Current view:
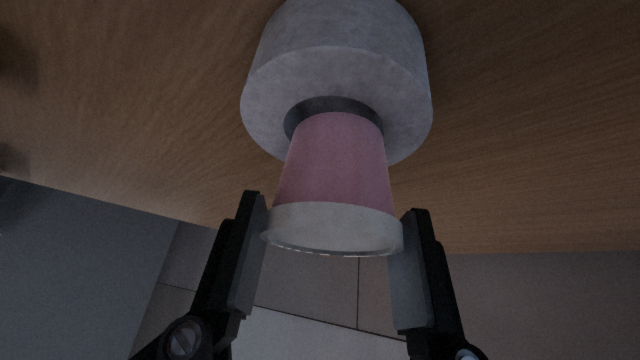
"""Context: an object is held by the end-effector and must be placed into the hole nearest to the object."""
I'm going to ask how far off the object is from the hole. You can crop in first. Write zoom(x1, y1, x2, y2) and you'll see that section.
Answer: zoom(190, 30, 470, 310)
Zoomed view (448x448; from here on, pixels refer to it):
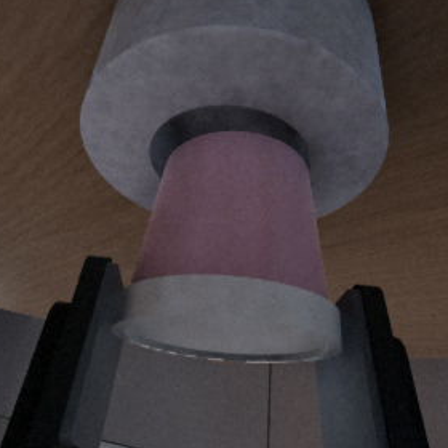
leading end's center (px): [235, 180]
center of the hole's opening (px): [228, 165]
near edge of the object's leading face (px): [241, 130]
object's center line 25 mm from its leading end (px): [230, 254]
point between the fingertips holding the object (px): [227, 295]
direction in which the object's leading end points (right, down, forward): [0.09, -0.90, 0.44]
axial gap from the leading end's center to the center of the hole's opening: 0.005 m
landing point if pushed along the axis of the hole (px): [236, 168]

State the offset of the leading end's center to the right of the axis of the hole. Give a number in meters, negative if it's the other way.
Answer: 0.003

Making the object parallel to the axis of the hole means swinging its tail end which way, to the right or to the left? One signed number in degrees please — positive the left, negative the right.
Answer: 1
